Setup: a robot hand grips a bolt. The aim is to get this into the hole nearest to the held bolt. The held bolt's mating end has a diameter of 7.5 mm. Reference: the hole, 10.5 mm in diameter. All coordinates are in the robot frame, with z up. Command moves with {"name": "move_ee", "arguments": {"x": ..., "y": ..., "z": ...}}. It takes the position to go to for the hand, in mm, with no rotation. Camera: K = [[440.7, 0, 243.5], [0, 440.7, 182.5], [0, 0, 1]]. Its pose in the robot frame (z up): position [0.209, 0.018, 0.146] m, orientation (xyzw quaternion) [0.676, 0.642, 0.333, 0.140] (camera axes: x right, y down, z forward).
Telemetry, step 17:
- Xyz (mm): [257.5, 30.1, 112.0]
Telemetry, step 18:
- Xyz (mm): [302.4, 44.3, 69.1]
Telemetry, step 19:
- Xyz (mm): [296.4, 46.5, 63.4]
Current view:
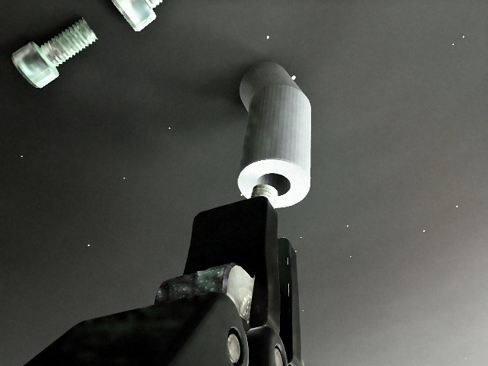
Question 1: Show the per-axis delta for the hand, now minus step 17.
[38.9, 16.4, -48.6]
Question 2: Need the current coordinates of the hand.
[296.4, 46.5, 63.4]
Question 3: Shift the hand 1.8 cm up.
{"name": "move_ee", "arguments": {"x": 296.4, "y": 46.5, "z": 81.4}}
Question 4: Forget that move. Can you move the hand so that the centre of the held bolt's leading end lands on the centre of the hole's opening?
{"name": "move_ee", "arguments": {"x": 297.6, "y": 50.5, "z": 59.4}}
